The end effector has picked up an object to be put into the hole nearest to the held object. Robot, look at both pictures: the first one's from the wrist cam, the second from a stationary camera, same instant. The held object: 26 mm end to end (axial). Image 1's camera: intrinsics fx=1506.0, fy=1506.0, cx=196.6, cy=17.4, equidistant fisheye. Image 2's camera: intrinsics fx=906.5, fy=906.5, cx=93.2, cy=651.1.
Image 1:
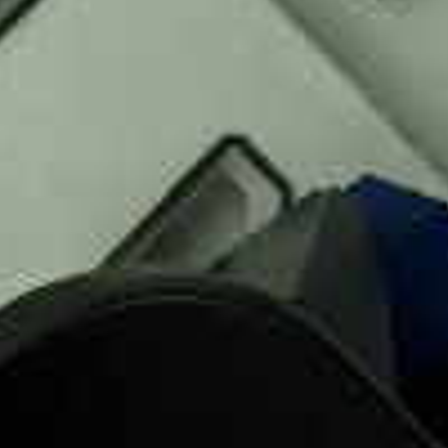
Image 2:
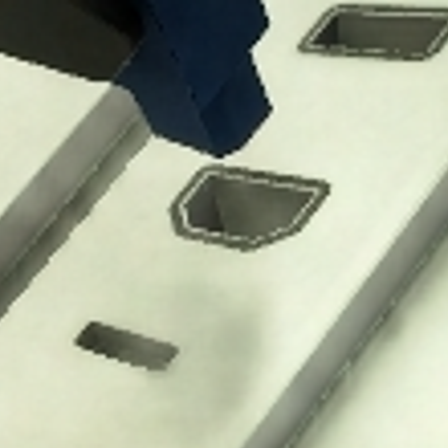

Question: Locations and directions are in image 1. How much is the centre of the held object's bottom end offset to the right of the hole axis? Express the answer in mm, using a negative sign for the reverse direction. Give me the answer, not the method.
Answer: 2.5

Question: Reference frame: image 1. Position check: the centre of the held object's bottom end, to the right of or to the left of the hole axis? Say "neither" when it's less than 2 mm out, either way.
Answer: Right

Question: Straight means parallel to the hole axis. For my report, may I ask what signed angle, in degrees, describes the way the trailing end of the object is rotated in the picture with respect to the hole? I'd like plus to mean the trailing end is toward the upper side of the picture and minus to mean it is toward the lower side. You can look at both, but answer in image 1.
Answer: -8°

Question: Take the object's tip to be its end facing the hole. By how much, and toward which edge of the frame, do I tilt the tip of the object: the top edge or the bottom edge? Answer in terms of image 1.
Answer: 8° toward the bottom edge

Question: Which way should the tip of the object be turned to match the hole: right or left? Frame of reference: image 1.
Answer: Right

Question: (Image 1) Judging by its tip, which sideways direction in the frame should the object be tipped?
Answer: Right

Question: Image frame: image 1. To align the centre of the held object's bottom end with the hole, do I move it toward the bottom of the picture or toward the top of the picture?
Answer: Up

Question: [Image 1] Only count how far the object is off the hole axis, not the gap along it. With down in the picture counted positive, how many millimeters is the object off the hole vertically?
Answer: 1.3 mm

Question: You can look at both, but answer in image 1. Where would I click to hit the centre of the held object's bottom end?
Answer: [268, 269]

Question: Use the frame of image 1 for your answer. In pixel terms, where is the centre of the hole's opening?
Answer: [207, 247]

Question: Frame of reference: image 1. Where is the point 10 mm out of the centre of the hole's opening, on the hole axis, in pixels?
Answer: [230, 253]

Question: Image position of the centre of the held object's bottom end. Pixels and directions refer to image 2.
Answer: [206, 121]

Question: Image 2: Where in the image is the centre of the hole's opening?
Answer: [240, 207]

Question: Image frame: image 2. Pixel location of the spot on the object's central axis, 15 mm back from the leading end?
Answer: [156, 16]

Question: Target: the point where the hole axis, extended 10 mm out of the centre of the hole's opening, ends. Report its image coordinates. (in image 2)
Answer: [223, 143]

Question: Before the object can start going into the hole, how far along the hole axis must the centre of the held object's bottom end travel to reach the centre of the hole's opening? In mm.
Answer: 15.3 mm

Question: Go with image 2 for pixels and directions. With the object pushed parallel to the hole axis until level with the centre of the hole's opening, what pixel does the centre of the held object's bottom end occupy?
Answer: [234, 221]

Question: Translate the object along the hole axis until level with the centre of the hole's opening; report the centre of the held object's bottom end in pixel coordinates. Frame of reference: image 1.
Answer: [230, 259]

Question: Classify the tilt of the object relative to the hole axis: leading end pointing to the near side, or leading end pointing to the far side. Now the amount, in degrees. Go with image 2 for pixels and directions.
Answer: Far side, 6°

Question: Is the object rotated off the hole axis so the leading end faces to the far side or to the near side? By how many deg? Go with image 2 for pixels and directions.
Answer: Far side, 6°
